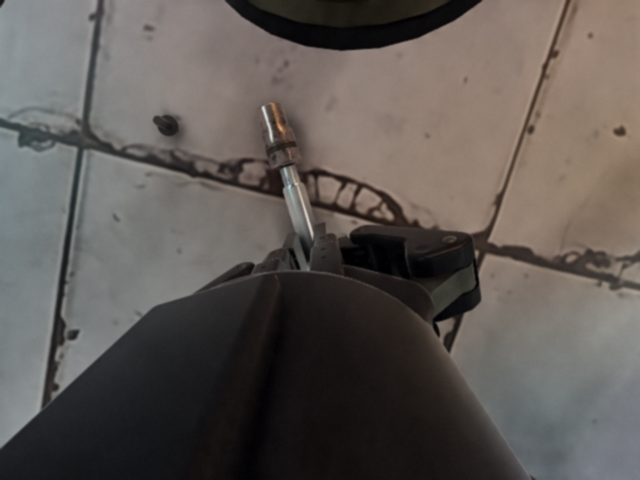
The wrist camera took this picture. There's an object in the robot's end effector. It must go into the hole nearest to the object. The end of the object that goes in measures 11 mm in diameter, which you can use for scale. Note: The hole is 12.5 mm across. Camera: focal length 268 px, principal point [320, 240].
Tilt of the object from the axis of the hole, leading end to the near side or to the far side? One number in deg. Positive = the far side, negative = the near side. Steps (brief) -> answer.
If it were straight, the object would be seen about 82° from end-on
It's seen about 78° from end-on
Its tail end leans 82 - 78 = 4° to the near side, so its leading end points to the far side
Final answer: 4
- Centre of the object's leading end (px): [287, 168]
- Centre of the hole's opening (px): [286, 165]
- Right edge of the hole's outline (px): [295, 162]
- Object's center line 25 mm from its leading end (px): [298, 204]
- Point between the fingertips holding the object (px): [310, 240]
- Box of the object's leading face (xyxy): [279, 165, 295, 171]
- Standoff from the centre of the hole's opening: 2.4 mm
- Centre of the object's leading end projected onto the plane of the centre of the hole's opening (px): [286, 164]
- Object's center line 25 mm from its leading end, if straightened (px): [299, 204]
